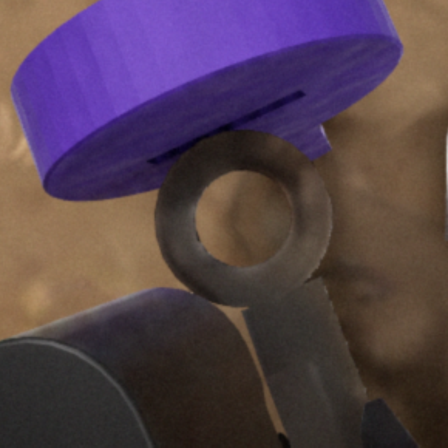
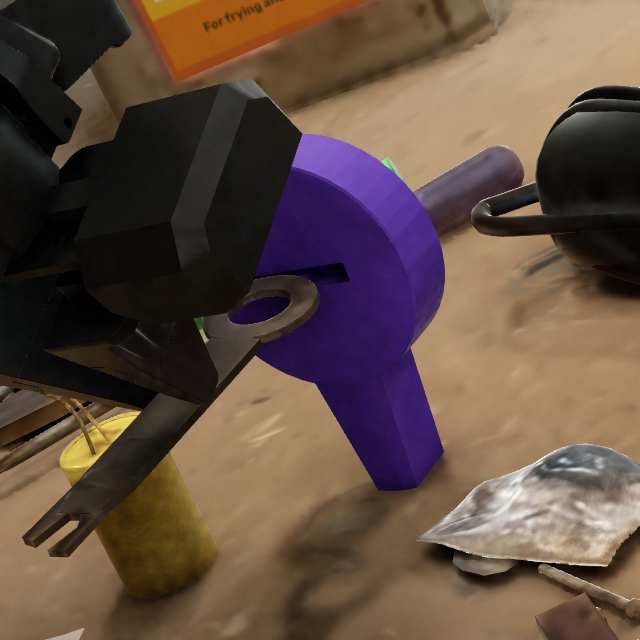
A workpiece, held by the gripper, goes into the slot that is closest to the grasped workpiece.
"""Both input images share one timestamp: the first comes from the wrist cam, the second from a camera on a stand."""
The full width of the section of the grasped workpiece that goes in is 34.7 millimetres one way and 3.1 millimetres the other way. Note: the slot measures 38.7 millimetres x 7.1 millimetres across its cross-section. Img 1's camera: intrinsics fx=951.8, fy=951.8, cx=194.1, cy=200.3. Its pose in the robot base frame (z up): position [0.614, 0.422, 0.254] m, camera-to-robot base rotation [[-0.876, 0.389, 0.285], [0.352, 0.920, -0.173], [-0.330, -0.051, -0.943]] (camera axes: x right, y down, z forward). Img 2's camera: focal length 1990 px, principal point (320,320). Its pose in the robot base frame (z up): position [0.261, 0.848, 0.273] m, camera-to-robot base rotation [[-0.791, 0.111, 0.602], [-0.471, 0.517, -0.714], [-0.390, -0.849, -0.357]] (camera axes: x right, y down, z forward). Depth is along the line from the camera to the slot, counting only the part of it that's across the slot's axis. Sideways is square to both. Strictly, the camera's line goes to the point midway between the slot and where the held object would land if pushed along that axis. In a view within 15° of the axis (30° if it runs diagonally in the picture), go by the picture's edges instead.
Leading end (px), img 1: (211,137)
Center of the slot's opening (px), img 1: (225,128)
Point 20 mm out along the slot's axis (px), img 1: (257,210)
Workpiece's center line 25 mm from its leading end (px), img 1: (250,240)
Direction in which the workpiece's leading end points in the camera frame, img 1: [-0.35, -0.93, 0.14]
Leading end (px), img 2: (289,278)
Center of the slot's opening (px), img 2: (299,279)
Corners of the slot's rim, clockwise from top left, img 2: (250,277), (342,262), (350,281), (259,295)
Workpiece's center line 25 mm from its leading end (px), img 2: (252,319)
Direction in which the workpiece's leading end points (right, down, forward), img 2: [0.47, -0.54, 0.70]
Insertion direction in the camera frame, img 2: [0.47, -0.52, 0.71]
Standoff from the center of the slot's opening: 1 mm
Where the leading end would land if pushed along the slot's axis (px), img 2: (290,277)
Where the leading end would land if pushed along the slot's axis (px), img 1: (210,134)

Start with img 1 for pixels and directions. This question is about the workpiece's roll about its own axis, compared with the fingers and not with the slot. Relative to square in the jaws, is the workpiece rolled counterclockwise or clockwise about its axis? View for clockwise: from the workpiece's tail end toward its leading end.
Clockwise

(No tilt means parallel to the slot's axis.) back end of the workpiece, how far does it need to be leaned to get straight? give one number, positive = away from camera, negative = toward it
-2°

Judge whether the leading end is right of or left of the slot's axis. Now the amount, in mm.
4 mm left

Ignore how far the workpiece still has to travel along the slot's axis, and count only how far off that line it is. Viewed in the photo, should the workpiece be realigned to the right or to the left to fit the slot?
Right

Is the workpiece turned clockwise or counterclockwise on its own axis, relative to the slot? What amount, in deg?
9 degrees clockwise

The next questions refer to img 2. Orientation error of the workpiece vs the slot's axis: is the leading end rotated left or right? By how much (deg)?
1 degree left
